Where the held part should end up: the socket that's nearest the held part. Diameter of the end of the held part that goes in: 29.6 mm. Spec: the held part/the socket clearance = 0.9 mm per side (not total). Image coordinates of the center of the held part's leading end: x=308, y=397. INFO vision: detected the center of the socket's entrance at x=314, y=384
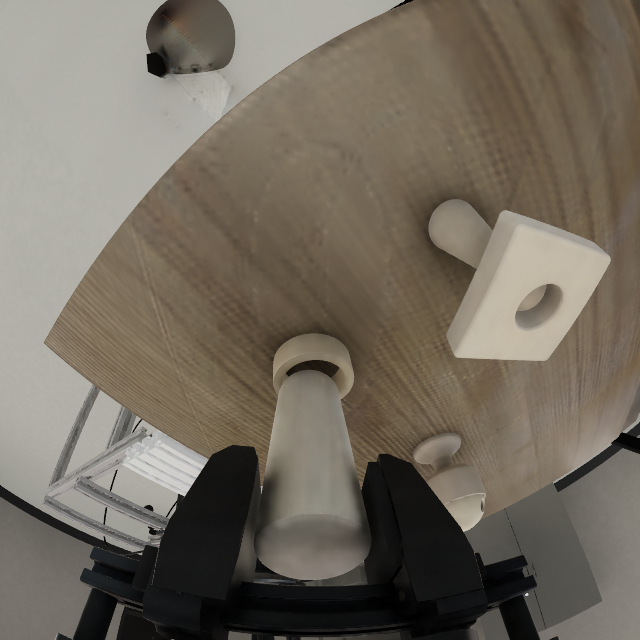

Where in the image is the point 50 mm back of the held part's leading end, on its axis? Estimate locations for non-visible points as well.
x=313, y=458
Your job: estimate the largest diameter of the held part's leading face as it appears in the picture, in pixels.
60 px
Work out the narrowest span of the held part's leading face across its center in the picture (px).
54 px
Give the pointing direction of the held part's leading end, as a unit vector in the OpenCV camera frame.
[-0.06, -0.20, 0.98]
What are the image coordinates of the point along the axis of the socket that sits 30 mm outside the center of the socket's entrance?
x=319, y=433
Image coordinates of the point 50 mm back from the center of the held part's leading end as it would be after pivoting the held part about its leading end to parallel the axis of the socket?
x=317, y=492
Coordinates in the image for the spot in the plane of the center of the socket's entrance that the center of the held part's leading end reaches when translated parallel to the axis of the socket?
x=307, y=384
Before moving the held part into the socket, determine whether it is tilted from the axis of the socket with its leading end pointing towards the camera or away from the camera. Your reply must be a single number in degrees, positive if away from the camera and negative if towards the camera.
24
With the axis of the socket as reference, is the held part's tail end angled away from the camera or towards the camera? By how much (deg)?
Towards, 24°
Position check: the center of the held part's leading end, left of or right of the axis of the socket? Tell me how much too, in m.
Left, 0.0032 m
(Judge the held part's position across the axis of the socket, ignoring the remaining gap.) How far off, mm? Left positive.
3.2 mm
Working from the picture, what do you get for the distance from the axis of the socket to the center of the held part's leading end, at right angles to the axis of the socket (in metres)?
0.0032 m
